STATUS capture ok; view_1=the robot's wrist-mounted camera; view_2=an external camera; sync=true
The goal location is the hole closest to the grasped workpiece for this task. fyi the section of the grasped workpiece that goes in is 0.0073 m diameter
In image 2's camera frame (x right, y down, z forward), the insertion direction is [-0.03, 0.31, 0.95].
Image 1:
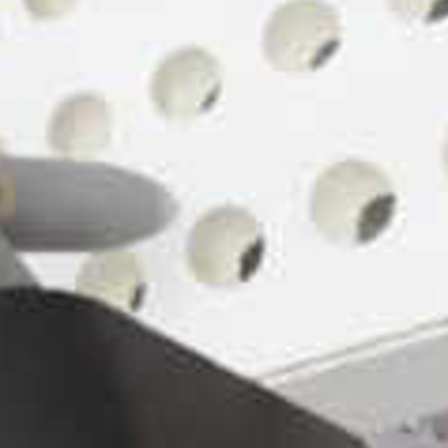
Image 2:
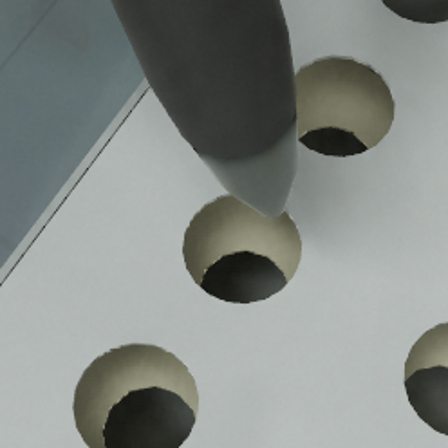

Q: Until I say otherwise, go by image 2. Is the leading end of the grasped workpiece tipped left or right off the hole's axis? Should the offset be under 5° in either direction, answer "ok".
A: right

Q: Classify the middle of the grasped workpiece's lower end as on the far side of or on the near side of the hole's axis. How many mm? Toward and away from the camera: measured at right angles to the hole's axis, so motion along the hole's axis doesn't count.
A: near side, 0.6 mm

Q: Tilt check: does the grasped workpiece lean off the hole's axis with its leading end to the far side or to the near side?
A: near side

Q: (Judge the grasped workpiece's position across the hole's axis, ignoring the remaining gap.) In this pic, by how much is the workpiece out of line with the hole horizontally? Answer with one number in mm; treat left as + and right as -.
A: -2.9 mm

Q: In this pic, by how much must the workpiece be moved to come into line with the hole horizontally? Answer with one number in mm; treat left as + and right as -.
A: +2.9 mm

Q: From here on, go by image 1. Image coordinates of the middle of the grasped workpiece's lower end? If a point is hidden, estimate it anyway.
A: (173, 208)

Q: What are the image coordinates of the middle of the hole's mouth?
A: (224, 246)

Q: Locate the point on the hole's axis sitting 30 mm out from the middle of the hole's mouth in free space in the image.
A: (114, 188)

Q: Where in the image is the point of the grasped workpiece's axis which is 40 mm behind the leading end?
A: (19, 204)

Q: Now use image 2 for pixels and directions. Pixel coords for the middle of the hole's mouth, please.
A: (242, 246)

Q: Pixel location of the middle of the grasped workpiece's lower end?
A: (272, 206)

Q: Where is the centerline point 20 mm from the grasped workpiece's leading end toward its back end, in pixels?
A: (221, 65)

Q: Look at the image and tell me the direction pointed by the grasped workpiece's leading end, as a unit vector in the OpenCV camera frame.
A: [0.17, 0.44, 0.88]

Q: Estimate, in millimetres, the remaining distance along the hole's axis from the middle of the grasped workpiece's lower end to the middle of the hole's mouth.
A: 11.7 mm

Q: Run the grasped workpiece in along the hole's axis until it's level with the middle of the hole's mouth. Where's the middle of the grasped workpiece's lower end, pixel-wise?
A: (271, 252)

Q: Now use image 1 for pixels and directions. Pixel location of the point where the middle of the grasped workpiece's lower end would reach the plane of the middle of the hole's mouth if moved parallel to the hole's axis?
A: (213, 230)

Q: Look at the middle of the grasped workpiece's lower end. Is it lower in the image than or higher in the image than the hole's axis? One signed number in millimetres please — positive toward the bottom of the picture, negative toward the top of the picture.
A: -1.3

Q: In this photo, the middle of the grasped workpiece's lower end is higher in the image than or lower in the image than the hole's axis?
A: higher
